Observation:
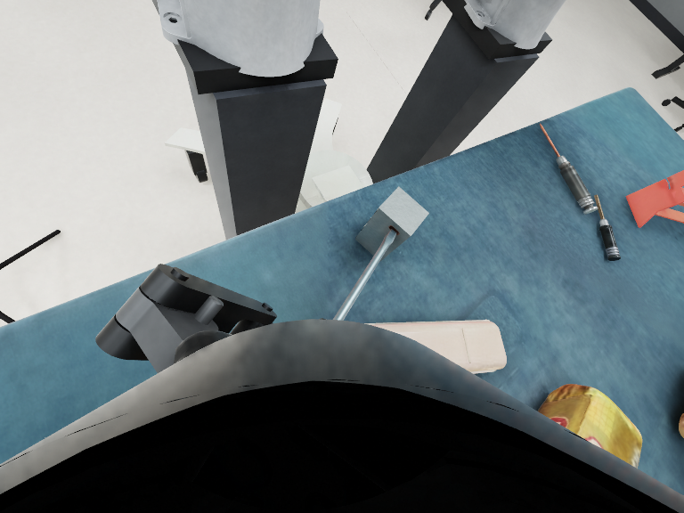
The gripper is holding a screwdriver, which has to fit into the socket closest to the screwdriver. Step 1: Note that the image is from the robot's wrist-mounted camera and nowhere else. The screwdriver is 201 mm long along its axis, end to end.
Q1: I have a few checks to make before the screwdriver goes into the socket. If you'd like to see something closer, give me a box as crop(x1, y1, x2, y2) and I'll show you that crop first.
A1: crop(350, 190, 450, 290)
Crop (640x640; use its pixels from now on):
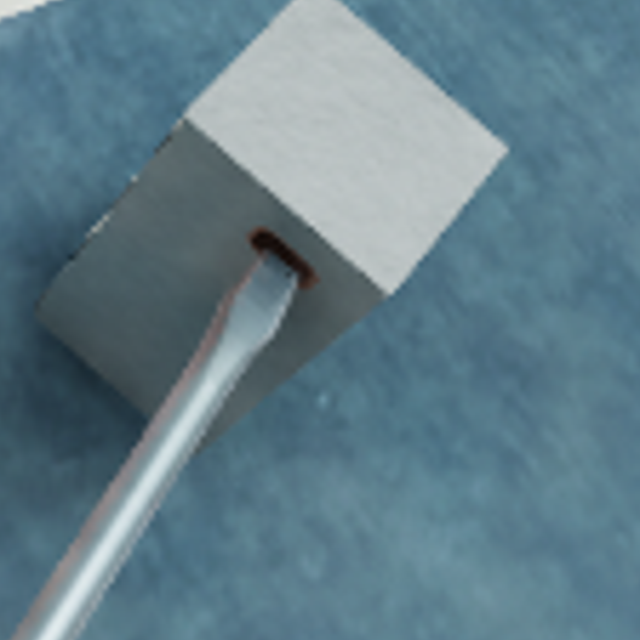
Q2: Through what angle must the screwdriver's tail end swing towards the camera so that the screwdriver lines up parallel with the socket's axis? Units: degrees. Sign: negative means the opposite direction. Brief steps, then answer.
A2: If it were straight, the screwdriver would be seen about 52° from end-on
It's seen about 45° from end-on
Its tail end leans 52 - 45 = 7° nearer to the camera, so its leading end points further from the camera
=> -7
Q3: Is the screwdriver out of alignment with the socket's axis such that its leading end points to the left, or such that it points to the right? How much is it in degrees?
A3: 6° left
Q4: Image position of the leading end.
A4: [281, 264]
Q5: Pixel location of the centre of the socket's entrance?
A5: [282, 258]
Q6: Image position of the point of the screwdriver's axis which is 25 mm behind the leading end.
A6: [206, 385]
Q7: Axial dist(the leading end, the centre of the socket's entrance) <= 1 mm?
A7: yes
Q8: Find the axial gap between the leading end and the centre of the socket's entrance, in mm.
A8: 0.7
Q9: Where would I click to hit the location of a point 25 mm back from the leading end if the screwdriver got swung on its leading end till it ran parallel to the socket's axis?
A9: [178, 384]
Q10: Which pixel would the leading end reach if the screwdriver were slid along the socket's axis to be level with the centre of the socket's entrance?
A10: [284, 260]
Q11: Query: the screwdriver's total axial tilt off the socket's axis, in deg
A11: 10
